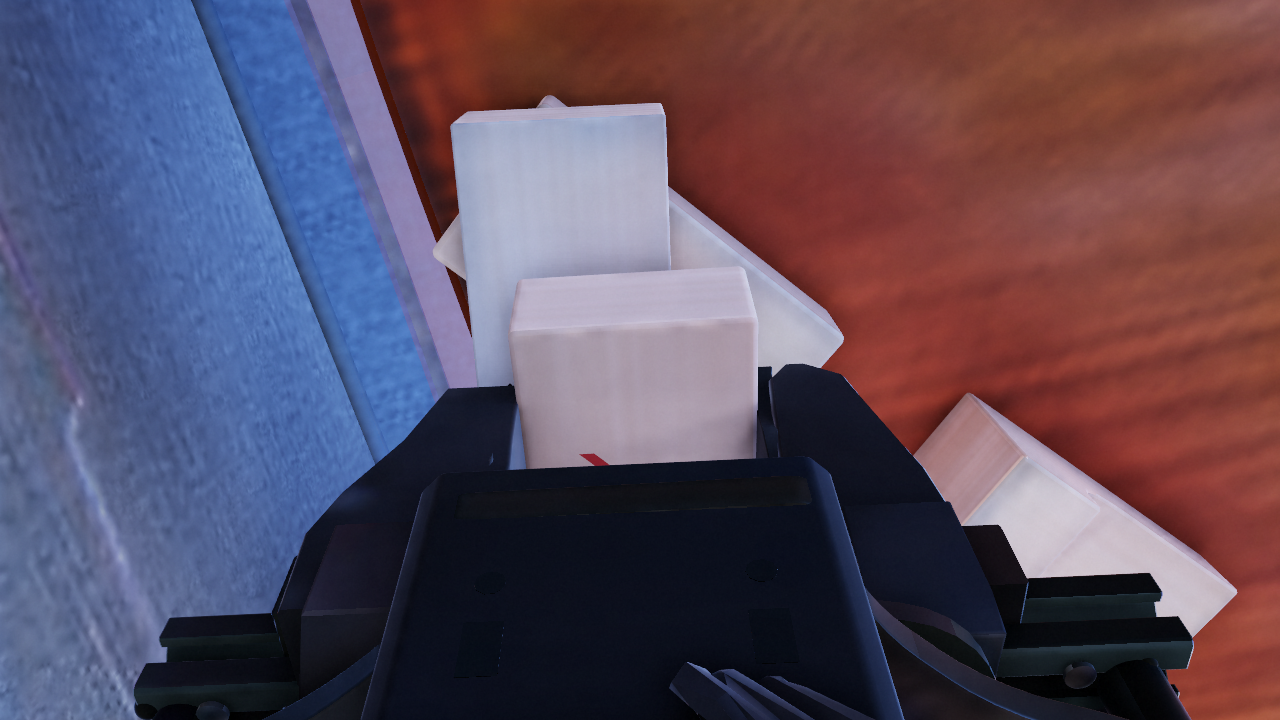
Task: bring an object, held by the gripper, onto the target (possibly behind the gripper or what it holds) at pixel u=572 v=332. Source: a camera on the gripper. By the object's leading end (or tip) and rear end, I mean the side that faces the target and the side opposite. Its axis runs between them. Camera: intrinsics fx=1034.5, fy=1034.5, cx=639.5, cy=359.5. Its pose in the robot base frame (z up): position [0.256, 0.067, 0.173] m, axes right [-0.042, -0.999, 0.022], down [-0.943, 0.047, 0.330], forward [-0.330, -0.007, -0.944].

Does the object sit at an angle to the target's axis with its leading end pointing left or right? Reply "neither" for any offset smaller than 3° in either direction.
neither
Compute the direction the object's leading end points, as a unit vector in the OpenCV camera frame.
[-0.02, -0.51, 0.86]
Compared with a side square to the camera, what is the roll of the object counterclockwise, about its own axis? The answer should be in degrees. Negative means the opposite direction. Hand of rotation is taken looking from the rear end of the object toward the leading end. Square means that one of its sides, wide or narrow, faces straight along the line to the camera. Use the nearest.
1
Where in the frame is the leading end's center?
(642, 461)
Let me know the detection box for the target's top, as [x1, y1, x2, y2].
[447, 111, 681, 525]
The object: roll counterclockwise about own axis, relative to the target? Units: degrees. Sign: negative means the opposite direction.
1
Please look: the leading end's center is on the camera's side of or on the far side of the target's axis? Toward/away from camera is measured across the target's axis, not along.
far side
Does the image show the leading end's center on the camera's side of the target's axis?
no
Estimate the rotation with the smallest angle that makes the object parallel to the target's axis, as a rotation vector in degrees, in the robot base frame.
[0, 11, 0]
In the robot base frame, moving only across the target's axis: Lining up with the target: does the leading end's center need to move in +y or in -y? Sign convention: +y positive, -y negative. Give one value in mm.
9
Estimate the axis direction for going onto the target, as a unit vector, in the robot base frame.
[0.00, 0.00, -1.00]
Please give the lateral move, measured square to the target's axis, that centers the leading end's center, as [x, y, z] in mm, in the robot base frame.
[17.3, 9.3, 0.0]
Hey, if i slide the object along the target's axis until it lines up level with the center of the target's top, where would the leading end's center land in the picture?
(641, 439)
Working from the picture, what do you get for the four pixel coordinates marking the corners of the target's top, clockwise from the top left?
(447, 121), (668, 111), (681, 515), (488, 525)
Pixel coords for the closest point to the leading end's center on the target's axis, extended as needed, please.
(569, 350)
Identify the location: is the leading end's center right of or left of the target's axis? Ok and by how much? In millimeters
11 mm right
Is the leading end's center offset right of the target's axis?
yes
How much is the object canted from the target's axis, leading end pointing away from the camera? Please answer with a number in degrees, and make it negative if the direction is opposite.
-11
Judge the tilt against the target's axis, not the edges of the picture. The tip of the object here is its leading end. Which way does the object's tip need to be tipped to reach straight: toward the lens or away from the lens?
Away from the lens, by 11°.
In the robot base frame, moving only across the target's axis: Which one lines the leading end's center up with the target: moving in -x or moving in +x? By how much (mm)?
17 mm +x
